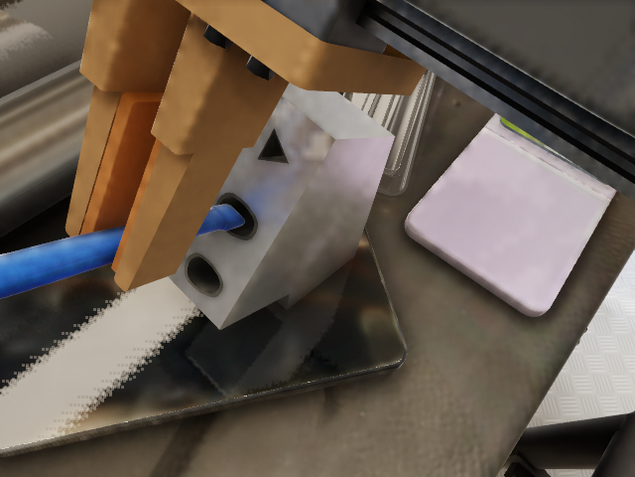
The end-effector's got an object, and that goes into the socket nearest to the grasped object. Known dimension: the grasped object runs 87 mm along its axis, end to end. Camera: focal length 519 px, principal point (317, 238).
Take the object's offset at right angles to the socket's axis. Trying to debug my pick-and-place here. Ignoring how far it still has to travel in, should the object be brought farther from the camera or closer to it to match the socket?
Farther
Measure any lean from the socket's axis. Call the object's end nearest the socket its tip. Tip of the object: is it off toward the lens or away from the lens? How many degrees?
Toward the lens, 1.5°
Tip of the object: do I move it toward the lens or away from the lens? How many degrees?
Away from the lens, 1.5°
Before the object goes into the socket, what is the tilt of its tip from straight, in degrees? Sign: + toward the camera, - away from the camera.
+1.5°
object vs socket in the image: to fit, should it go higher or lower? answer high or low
low
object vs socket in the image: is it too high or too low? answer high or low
high
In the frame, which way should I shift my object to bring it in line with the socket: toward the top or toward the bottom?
bottom
